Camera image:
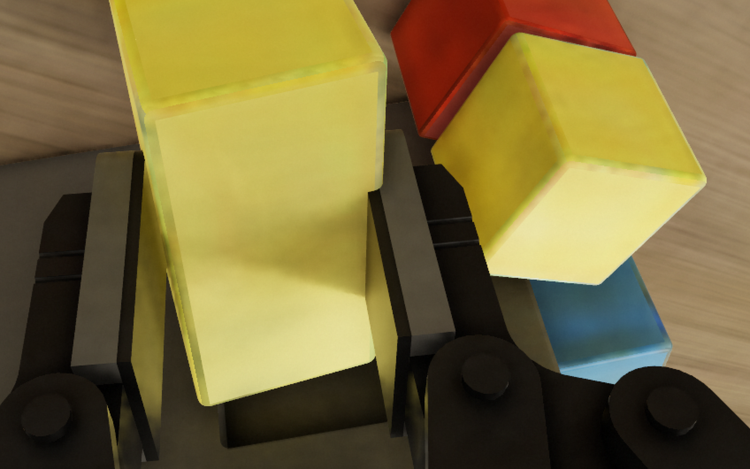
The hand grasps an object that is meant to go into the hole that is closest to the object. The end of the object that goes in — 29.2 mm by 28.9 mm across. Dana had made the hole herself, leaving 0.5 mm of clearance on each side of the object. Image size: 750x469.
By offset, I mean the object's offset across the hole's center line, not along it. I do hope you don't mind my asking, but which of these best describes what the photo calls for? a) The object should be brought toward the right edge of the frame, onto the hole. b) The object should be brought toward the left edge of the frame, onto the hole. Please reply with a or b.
a
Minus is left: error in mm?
-3.4 mm
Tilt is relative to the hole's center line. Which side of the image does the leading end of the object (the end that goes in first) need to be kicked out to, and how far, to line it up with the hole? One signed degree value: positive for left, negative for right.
-4°
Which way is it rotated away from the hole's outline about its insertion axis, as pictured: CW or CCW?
CCW
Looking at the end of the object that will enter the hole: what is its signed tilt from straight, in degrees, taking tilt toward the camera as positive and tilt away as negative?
6°
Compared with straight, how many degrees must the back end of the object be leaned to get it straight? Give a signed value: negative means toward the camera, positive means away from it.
-6°
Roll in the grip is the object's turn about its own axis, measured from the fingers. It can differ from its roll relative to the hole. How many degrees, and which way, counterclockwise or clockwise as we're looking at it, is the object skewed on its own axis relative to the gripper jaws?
12 degrees counterclockwise
